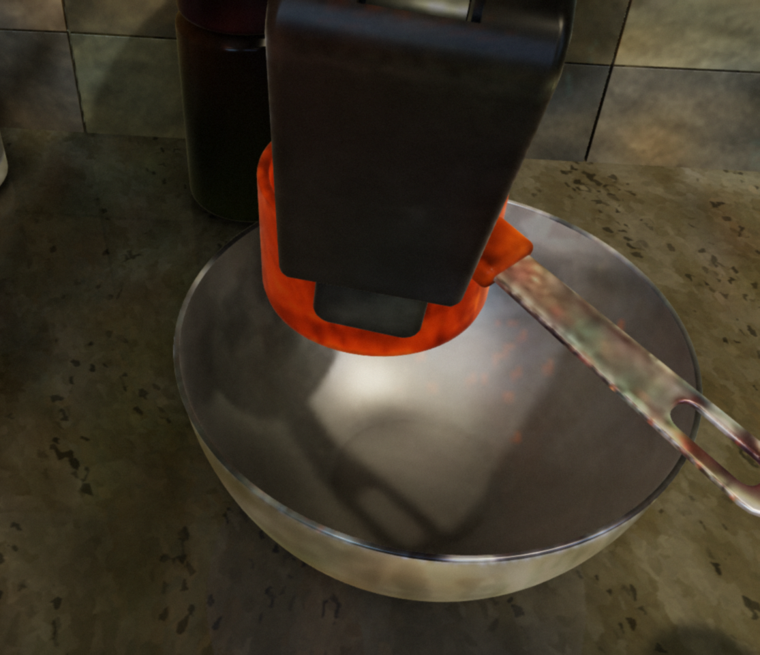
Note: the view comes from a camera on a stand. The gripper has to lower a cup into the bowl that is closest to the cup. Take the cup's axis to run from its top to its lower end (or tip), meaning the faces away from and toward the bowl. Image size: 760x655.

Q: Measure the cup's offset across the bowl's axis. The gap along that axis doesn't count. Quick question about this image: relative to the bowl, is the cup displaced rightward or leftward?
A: It's displaced leftward.

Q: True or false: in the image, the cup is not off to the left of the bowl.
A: False

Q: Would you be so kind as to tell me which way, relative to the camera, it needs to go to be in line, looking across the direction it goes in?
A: Toward the camera

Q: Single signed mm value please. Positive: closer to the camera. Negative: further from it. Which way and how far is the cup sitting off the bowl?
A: -4.3
